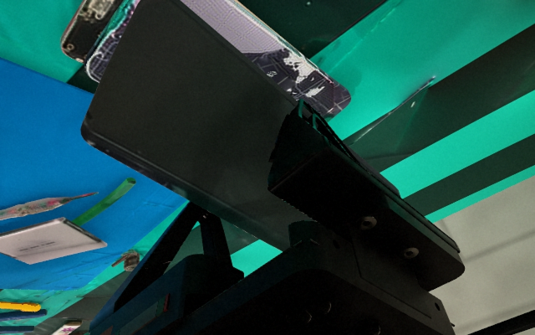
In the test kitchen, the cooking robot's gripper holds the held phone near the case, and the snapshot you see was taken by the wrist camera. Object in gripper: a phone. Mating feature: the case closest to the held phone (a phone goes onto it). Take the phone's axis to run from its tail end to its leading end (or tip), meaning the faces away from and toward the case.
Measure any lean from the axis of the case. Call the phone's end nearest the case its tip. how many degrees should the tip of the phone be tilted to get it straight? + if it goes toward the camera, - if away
+16°

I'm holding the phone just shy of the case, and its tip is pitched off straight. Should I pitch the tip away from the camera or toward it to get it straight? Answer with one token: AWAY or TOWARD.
TOWARD

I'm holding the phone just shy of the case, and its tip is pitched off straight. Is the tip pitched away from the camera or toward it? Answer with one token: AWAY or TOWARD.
AWAY

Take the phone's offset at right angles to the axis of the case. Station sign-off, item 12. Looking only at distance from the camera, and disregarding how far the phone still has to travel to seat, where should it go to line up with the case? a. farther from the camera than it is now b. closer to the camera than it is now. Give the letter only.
a

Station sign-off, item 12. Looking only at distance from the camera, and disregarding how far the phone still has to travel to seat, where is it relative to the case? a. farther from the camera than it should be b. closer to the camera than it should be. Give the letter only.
b

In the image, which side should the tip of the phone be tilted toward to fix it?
Left

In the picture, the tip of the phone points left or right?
right

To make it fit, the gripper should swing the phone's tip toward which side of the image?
Left

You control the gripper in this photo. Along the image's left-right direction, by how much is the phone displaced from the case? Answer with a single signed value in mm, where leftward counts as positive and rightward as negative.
+2.4 mm

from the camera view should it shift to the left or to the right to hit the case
to the right

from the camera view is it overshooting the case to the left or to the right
to the left
